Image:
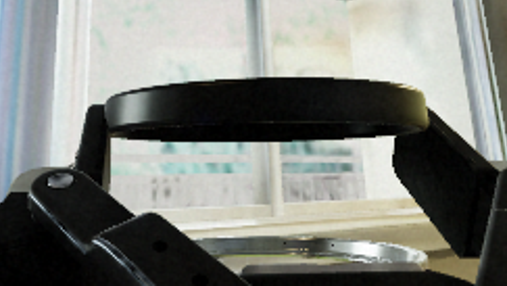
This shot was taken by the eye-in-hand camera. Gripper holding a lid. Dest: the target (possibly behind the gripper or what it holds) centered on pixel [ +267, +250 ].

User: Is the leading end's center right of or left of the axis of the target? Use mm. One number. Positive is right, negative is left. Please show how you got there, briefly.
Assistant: Leading end at (261, 135), target at (267, 250)
Gap along the axis ≈ 28.2 mm
Pushed straight on, it lands at (267, 253)
Its miss has a component of 0.3 px left
Scale that way ≈ 4.03 px/mm
Offset = 0.3 / 4.03 = 0.1 mm
Answer: -0.1

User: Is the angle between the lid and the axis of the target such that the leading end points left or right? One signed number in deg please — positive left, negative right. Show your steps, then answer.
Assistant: Leading end at (261, 135)
10 mm back along its center line: (259, 96)
If it were straight, that would be at (259, 96)
The difference has a component of 0.1 px right
At about 3.79 px/mm, that's 0.1 / 3.79 = 0.0 mm
Its top leans asin(0.0 / 10) = 0° that way
Answer: 0

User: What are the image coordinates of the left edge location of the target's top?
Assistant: (120, 249)
